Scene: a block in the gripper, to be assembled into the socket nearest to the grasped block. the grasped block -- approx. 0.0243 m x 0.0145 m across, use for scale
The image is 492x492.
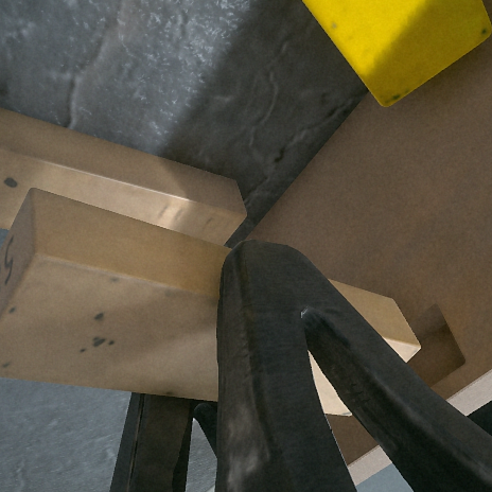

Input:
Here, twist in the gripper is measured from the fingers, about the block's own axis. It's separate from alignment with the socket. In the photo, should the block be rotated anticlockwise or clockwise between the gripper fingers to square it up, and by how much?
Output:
It should be rotated 10.4° clockwise between the fingers.
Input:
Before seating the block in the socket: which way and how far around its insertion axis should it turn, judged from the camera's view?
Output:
clockwise 8.6°
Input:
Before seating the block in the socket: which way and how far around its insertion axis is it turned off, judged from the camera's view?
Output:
counterclockwise 8.6°
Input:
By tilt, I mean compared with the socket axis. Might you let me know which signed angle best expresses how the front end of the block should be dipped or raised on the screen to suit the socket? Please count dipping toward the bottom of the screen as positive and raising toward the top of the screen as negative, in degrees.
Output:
-4.8°
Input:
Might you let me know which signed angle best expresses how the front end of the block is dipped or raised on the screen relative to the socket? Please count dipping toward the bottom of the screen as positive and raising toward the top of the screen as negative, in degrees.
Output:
+4.8°
